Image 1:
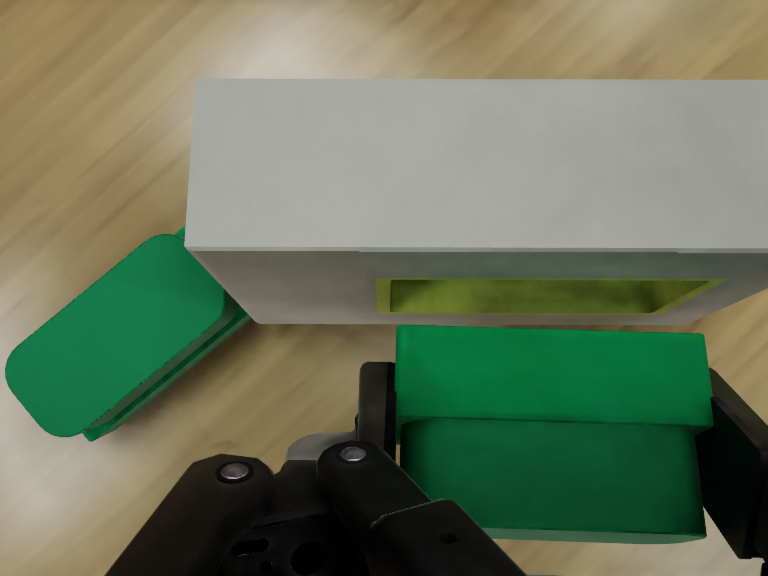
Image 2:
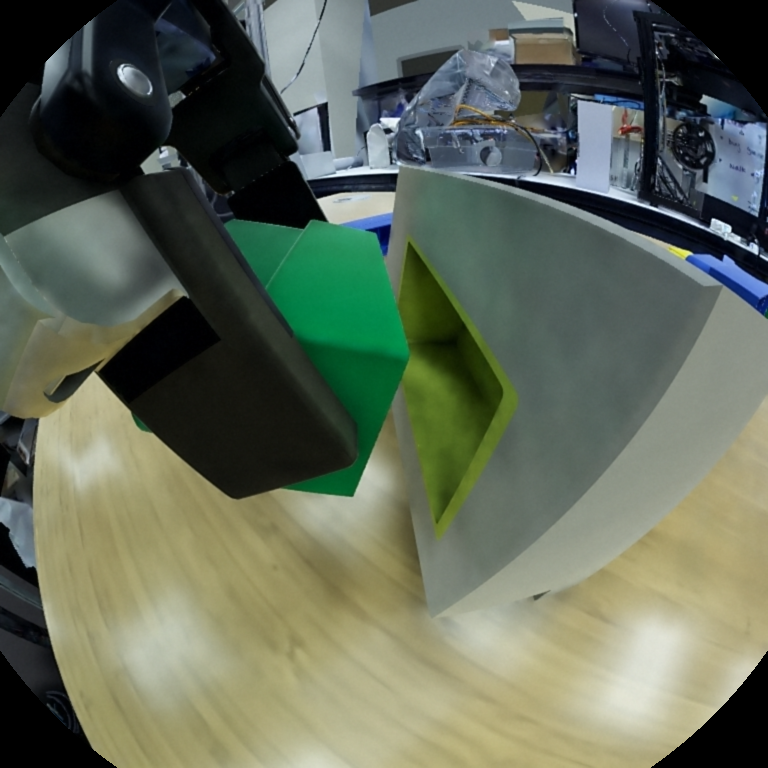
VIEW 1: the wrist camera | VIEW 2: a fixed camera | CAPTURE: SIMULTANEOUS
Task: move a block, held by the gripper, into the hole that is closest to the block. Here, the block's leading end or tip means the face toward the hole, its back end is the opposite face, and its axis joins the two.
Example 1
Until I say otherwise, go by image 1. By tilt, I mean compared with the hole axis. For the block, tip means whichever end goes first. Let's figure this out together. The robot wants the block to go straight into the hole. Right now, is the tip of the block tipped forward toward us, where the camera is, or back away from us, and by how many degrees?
Back away from us, 10 degrees.
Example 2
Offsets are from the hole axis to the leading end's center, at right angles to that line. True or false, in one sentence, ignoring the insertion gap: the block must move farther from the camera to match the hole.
True, it must move farther from the camera.
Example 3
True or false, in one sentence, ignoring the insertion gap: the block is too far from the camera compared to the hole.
False, it is not too far from the camera.
